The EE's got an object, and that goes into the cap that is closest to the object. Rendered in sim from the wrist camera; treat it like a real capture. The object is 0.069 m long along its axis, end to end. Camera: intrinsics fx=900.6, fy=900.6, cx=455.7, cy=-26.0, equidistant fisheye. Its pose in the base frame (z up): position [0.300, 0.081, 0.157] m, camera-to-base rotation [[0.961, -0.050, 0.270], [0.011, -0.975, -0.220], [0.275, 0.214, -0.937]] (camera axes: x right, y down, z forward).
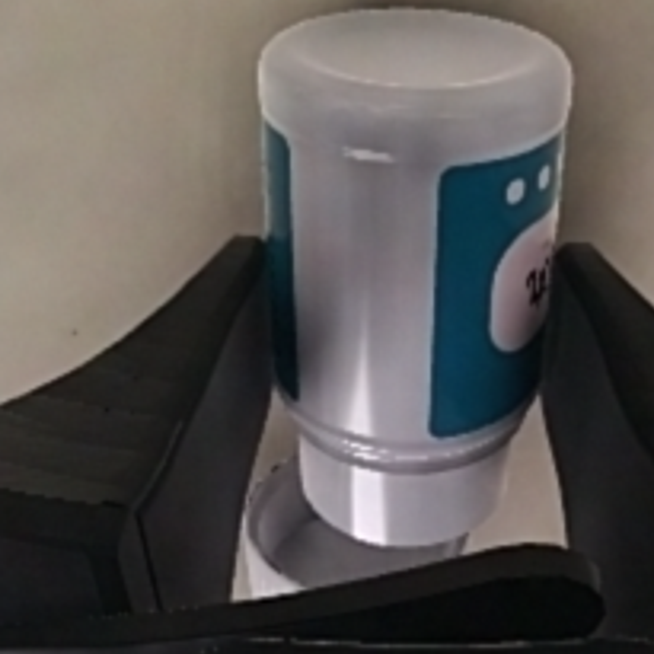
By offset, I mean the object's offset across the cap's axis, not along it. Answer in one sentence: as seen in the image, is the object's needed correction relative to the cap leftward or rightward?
Its needed correction is leftward.

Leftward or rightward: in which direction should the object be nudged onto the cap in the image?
Leftward

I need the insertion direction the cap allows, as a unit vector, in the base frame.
[-0.04, -1.00, 0.00]

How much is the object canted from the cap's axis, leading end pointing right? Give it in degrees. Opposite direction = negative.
1

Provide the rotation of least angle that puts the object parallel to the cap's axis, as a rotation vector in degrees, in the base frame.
[0, 0, -1]
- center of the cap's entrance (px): (357, 514)
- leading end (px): (404, 472)
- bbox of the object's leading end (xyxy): [302, 410, 506, 546]
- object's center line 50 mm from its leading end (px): (411, 184)
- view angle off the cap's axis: 43 deg
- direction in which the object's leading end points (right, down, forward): [-0.04, 0.98, 0.21]
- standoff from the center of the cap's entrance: 9.9 mm
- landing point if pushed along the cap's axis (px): (403, 516)
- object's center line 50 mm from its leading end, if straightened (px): (415, 183)
